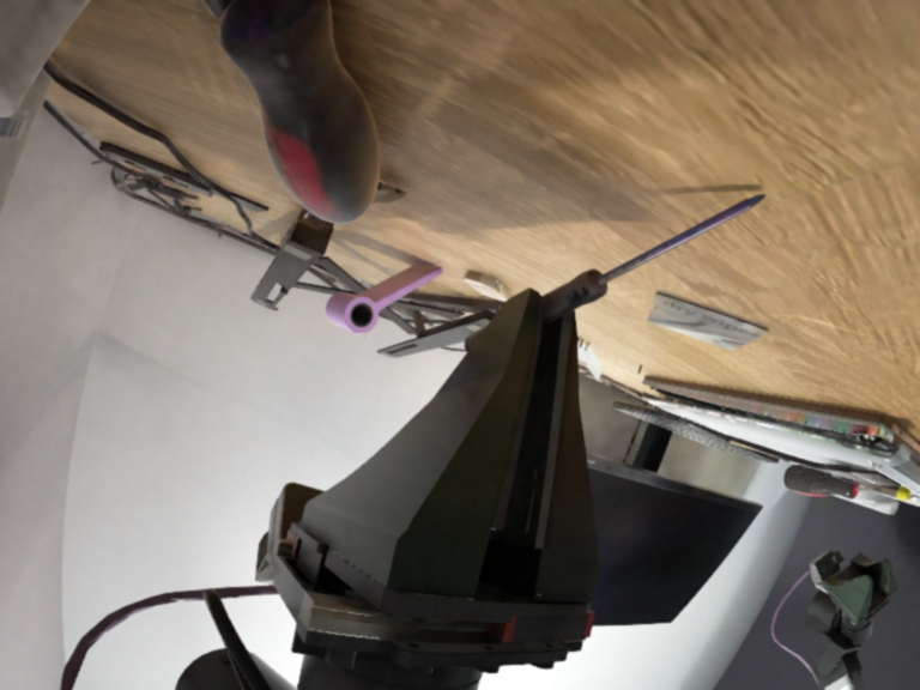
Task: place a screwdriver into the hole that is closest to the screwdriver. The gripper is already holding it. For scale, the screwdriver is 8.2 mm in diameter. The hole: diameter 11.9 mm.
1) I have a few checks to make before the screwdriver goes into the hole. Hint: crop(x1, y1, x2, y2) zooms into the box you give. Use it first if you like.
crop(280, 190, 550, 460)
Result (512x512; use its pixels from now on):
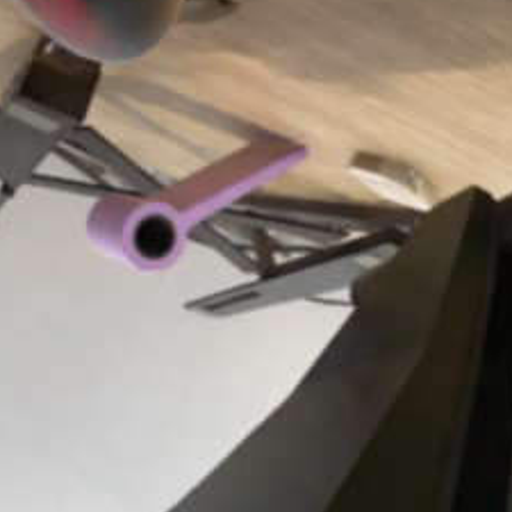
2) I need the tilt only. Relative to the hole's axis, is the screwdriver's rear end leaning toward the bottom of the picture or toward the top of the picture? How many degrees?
Unclear from this view: probably between 40 degrees up and 17 degrees down. A closer look or another angle would help.
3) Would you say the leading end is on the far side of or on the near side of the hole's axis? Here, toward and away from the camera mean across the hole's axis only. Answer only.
Near side
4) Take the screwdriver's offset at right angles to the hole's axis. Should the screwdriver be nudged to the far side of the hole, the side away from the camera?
Yes
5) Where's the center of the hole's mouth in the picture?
(154, 237)
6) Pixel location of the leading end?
(366, 296)
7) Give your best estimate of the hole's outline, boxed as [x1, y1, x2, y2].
[136, 218, 172, 256]
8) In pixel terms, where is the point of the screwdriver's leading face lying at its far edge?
(385, 301)
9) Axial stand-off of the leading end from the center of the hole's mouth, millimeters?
127 mm
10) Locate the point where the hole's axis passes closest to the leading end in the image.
(394, 315)
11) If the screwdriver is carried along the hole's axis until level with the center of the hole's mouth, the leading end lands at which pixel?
(135, 224)
